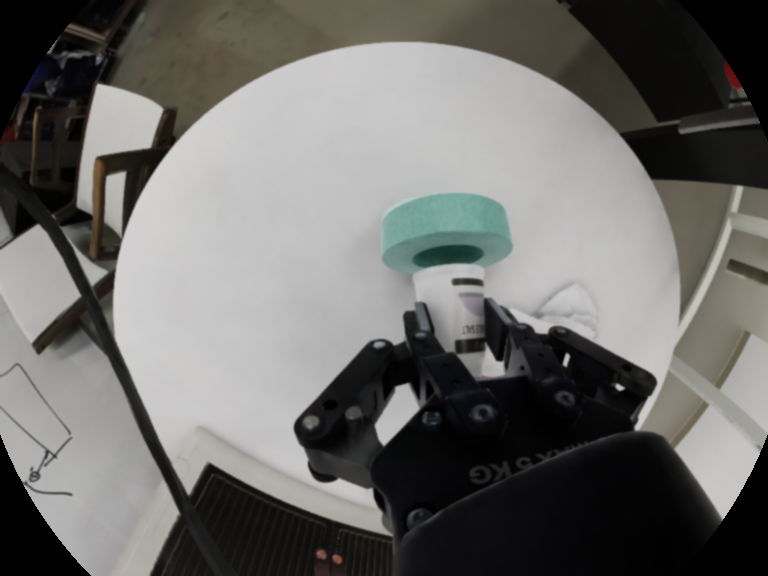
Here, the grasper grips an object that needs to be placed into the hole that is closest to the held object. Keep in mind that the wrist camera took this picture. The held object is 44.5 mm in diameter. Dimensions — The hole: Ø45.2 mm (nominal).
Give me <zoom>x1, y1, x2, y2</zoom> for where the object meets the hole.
<zoom>380, 220, 550, 390</zoom>
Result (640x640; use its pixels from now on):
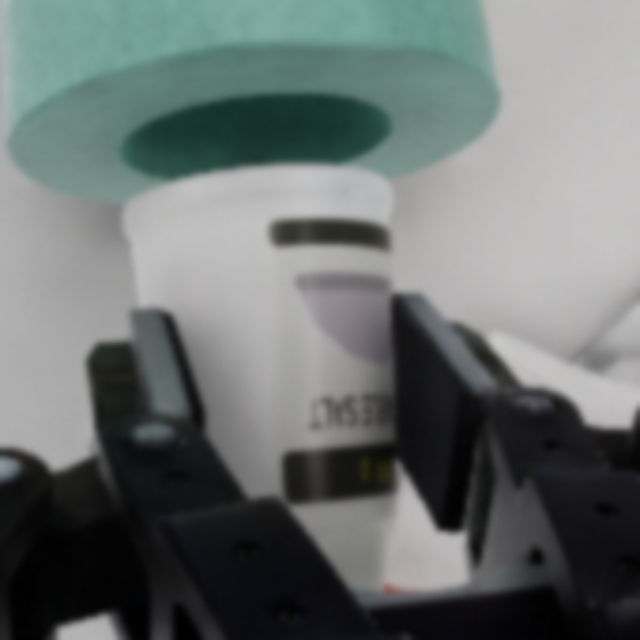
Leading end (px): [257, 196]
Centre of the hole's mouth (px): [256, 143]
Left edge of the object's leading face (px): [123, 208]
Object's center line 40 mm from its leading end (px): [273, 444]
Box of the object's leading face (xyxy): [122, 161, 390, 224]
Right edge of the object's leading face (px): [391, 185]
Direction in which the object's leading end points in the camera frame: [-0.04, -0.98, 0.18]
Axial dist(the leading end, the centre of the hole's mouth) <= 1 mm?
No
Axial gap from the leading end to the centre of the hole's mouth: 0.0083 m
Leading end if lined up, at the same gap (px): [261, 192]
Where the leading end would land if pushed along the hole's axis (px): [251, 148]
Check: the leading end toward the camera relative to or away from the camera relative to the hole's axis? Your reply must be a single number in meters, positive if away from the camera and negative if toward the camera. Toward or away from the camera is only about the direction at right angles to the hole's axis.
0.0025
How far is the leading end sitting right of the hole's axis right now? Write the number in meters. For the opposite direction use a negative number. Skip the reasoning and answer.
-0.0008
